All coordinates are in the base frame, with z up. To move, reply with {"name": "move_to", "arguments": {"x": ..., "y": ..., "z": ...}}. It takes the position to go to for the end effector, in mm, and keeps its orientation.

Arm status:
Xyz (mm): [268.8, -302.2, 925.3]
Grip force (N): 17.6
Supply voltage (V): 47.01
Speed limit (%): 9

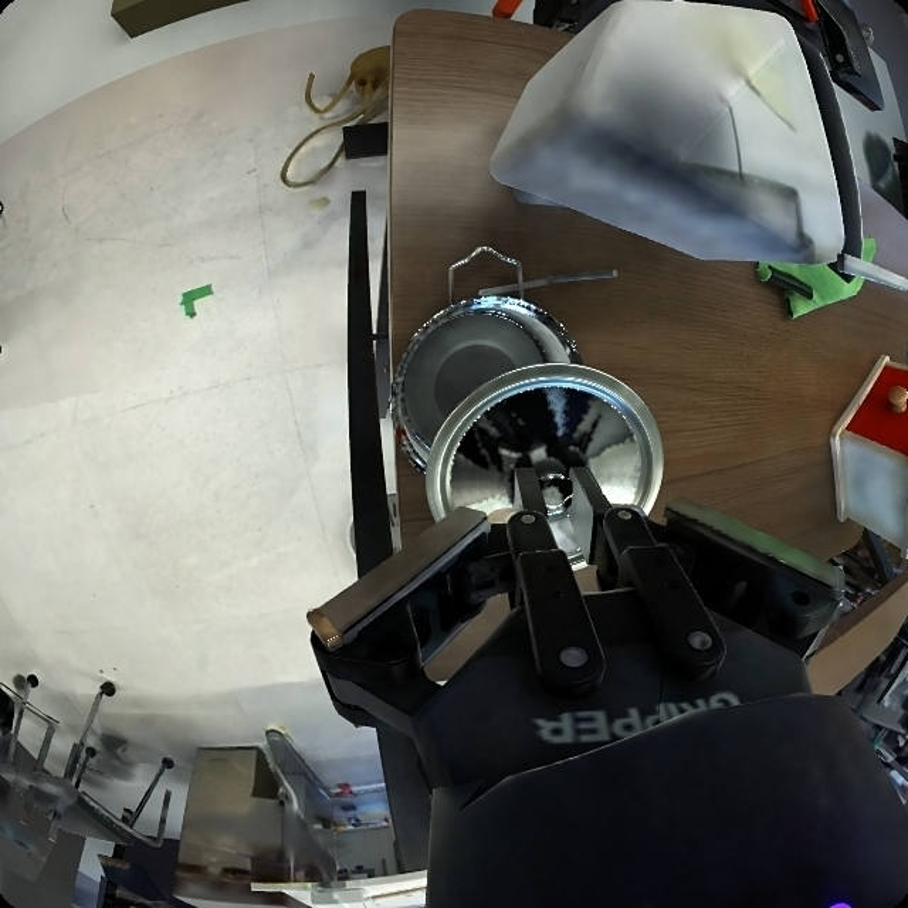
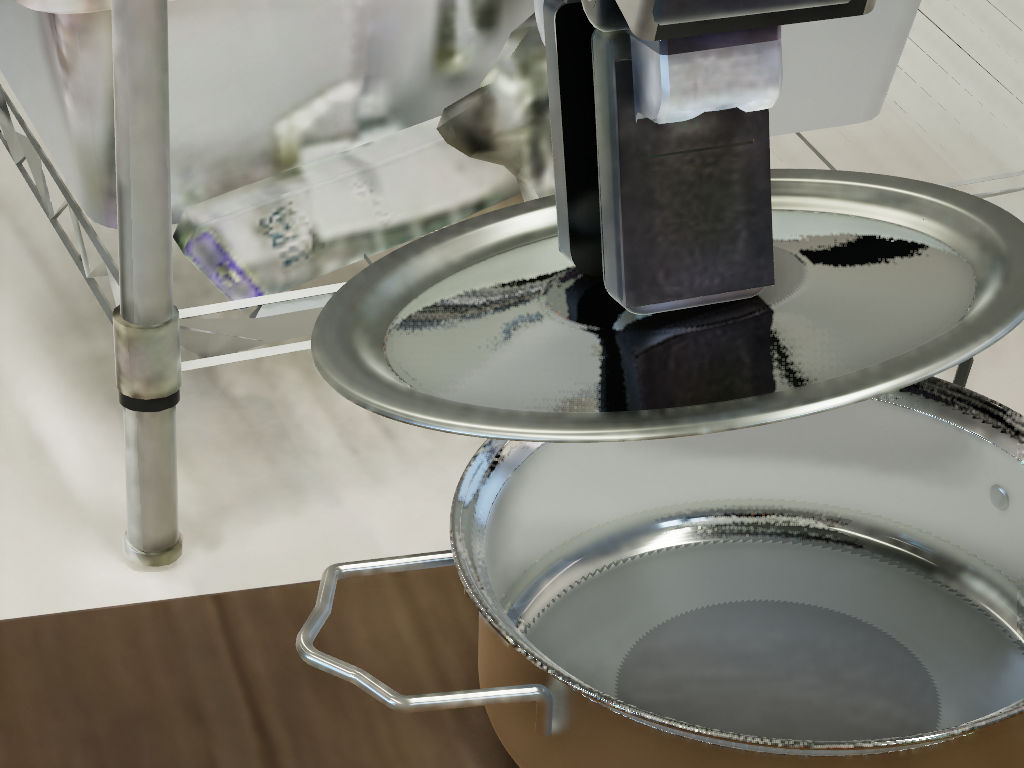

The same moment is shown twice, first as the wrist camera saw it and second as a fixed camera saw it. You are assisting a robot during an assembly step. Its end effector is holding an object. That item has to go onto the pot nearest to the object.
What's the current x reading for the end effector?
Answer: 268.8 mm
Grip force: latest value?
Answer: 17.6 N
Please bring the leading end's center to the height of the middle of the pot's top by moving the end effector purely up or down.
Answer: {"name": "move_to", "arguments": {"x": 268.8, "y": -302.2, "z": 880.0}}
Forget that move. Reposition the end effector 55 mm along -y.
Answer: {"name": "move_to", "arguments": {"x": 268.8, "y": -357.2, "z": 925.3}}
